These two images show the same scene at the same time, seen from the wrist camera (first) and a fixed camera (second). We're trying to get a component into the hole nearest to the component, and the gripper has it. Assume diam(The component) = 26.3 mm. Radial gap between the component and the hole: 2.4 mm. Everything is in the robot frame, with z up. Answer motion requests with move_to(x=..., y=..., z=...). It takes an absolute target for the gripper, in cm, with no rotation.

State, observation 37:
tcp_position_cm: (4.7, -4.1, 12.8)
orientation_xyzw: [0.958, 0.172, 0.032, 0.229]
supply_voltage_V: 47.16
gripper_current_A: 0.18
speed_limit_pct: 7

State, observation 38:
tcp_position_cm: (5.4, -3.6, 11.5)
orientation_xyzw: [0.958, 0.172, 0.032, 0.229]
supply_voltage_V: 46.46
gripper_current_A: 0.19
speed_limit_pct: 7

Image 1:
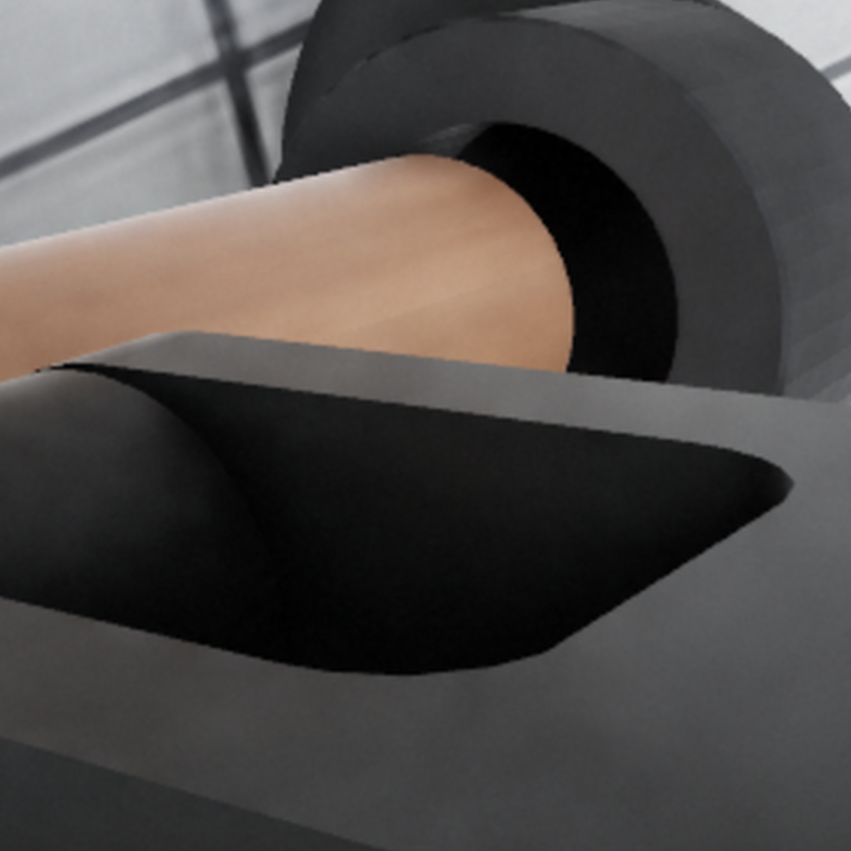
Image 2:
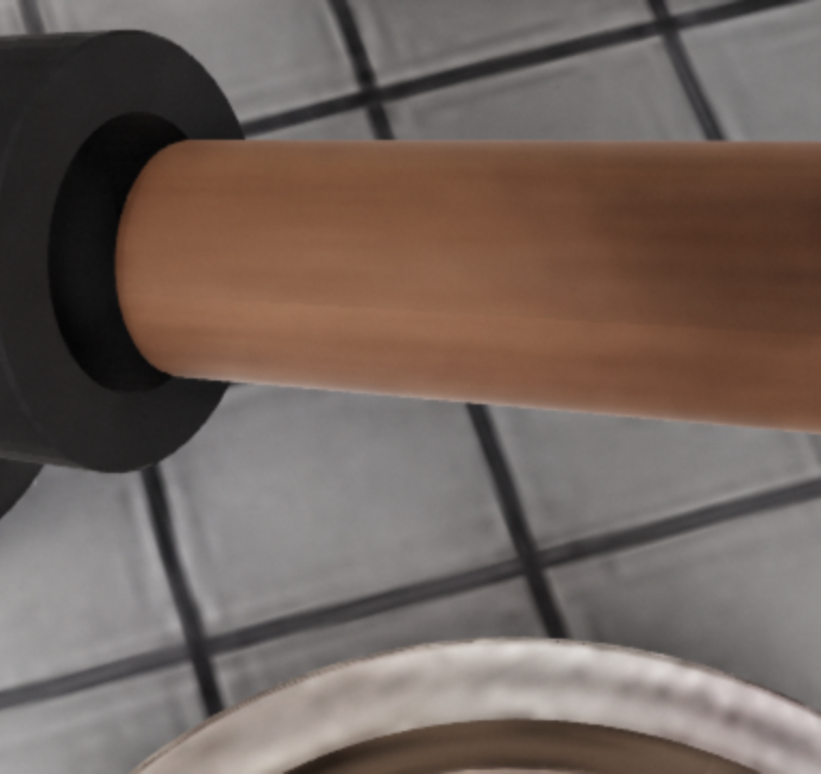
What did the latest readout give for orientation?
[0.958, 0.172, 0.032, 0.229]
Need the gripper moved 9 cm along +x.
move_to(x=14.4, y=-3.6, z=11.5)
